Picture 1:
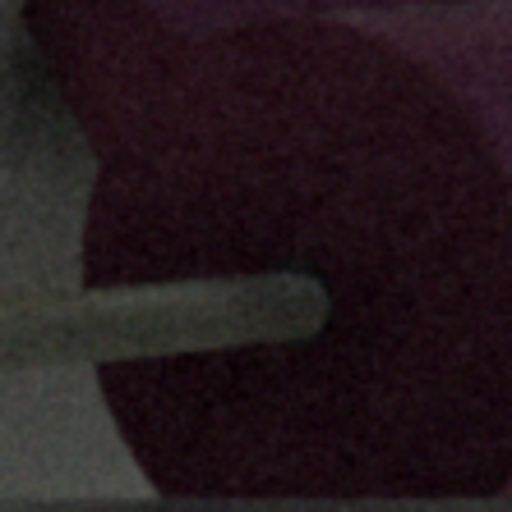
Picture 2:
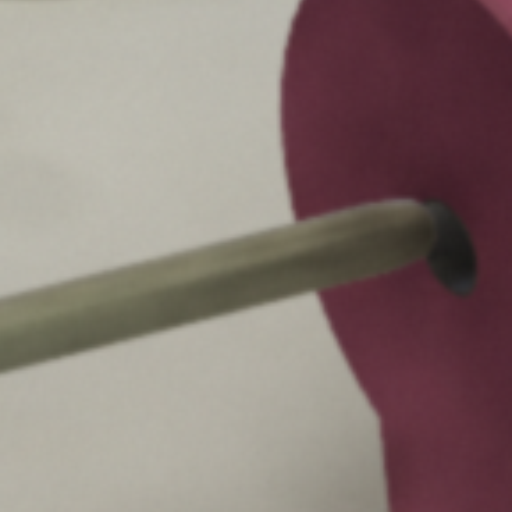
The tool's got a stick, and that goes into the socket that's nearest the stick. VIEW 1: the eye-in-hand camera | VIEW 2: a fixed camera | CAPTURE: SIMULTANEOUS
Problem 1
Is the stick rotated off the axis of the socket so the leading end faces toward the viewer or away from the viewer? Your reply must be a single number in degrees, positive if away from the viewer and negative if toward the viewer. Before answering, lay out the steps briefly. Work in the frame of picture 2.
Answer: If it were straight, the stick would be seen about 62° from end-on
It's seen about 65° from end-on
Its tail end leans 65 - 62 = 3° away from the viewer, so its leading end points toward the viewer
Final answer: -3
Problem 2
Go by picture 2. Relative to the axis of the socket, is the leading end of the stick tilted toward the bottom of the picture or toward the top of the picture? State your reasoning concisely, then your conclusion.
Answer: Leading end at [425, 225]
20 mm back along its center line: [141, 298]
If it were straight, that would be at [155, 318]
The difference has a component of 23.3 px toward the top of the picture
At about 15.85 px/mm, that's 23.3 / 15.85 = 1.5 mm
Its tail end leans asin(1.5 / 20) = 4° that way, so its leading end points toward the bottom of the picture
Final answer: down
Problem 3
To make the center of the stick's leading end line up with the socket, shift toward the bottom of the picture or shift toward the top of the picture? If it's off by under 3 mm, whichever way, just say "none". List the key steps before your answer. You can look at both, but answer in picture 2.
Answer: Leading end at [425, 225], socket at [447, 247]
Gap along the axis ≈ 0.8 mm
Pushed straight in, it lands at [436, 221]
Its miss has a component of 28.1 px toward the top of the picture
Scale that way ≈ 15.55 px/mm
Offset = 28.1 / 15.55 = 1.8 mm
Final answer: none
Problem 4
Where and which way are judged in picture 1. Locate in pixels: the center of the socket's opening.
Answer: [297, 302]
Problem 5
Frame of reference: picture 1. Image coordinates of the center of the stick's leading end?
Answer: [311, 303]
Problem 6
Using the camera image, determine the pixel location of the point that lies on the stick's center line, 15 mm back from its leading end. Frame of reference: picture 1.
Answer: [189, 315]
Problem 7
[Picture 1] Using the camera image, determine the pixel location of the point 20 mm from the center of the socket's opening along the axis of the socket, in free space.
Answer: [115, 332]
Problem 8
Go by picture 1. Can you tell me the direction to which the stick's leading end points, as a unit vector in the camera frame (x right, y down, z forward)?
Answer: [0.67, 0.09, 0.74]
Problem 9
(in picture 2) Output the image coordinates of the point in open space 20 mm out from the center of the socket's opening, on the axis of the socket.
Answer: [177, 341]
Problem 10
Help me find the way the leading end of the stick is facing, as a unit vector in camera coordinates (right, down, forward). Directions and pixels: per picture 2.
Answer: [0.95, -0.23, 0.20]
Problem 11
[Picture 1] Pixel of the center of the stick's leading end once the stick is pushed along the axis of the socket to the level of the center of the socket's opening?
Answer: [317, 302]
